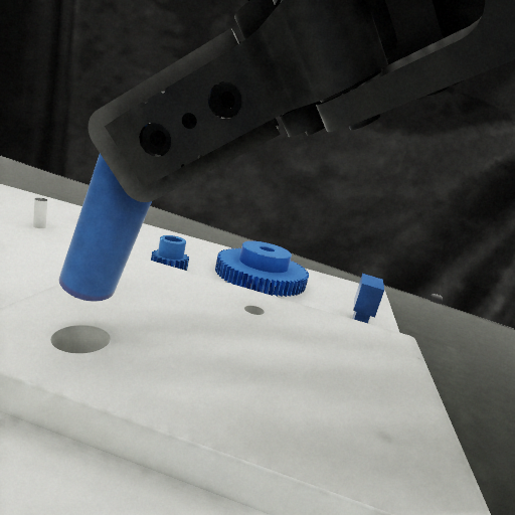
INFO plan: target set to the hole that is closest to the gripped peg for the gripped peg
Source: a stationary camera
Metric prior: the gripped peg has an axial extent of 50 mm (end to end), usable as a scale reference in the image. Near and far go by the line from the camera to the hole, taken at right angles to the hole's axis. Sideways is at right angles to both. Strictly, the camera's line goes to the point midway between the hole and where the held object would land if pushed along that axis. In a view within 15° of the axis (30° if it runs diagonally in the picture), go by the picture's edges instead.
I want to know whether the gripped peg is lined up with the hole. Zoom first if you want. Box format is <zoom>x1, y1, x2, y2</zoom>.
<zoom>0, 140, 280, 420</zoom>
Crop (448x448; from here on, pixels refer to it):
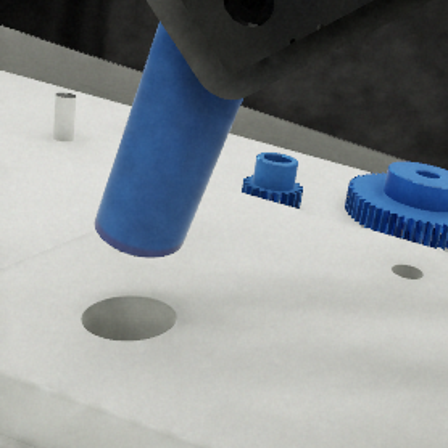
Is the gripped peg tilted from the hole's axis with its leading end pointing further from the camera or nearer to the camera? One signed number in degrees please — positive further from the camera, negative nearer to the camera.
13
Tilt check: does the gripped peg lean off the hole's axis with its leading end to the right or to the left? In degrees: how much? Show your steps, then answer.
Leading end at (140, 231)
30 mm back along its center line: (191, 96)
If it were straight, that would be at (155, 75)
The difference has a component of 36.3 px to the right
At about 6.29 px/mm, that's 36.3 / 6.29 = 5.8 mm
Its back end leans asin(5.8 / 30) = 11° that way, so its leading end points to the left
=> left, 11°
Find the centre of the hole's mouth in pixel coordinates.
(130, 316)
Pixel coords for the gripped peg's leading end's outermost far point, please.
(144, 208)
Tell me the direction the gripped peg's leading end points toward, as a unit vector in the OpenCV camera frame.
[-0.46, 0.80, 0.38]
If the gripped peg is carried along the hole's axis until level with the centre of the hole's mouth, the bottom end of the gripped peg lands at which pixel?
(132, 316)
